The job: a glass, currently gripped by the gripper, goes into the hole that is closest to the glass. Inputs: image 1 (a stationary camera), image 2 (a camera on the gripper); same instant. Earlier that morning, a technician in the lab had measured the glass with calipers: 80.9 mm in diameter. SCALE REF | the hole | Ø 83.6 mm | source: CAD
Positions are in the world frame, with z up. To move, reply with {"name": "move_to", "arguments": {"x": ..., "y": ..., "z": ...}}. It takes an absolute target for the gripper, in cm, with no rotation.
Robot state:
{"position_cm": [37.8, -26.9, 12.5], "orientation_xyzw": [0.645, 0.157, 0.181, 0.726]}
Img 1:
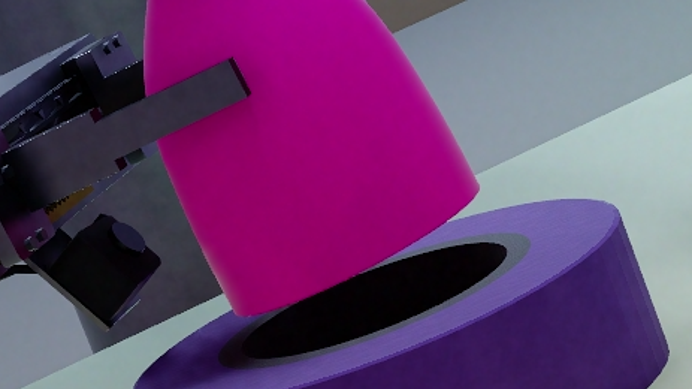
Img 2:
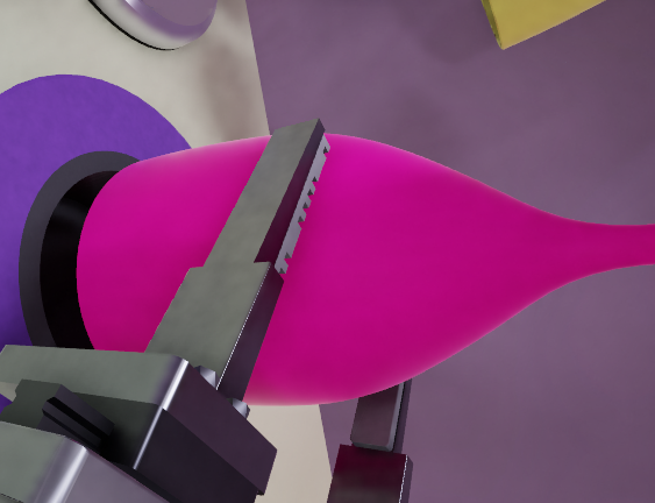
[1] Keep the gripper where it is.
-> {"name": "move_to", "arguments": {"x": 37.8, "y": -26.9, "z": 12.5}}
